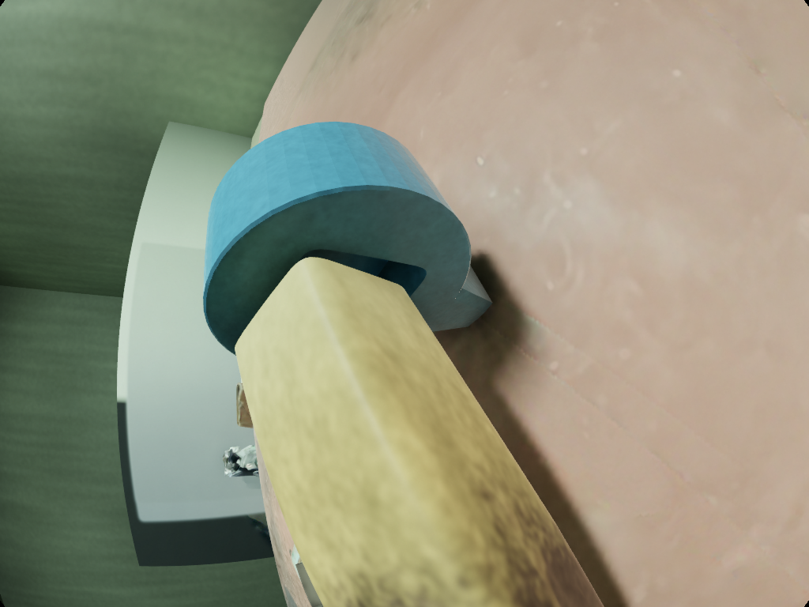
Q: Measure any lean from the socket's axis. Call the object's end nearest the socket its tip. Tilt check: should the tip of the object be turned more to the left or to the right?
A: right

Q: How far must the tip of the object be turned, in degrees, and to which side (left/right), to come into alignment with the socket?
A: 7 degrees, right

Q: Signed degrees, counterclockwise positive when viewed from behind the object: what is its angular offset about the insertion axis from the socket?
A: -16

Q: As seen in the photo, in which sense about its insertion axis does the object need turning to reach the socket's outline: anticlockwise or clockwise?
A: anticlockwise

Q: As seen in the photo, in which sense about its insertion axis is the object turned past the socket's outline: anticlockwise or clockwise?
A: clockwise

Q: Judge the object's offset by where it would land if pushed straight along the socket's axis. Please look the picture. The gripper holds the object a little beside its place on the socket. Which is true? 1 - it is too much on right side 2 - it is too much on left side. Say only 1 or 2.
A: 2

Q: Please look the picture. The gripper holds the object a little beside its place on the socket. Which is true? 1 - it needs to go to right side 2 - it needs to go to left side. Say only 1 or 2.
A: 1

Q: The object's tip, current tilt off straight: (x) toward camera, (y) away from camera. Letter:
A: x

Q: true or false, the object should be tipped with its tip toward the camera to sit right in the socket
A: false

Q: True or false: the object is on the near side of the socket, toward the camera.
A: True
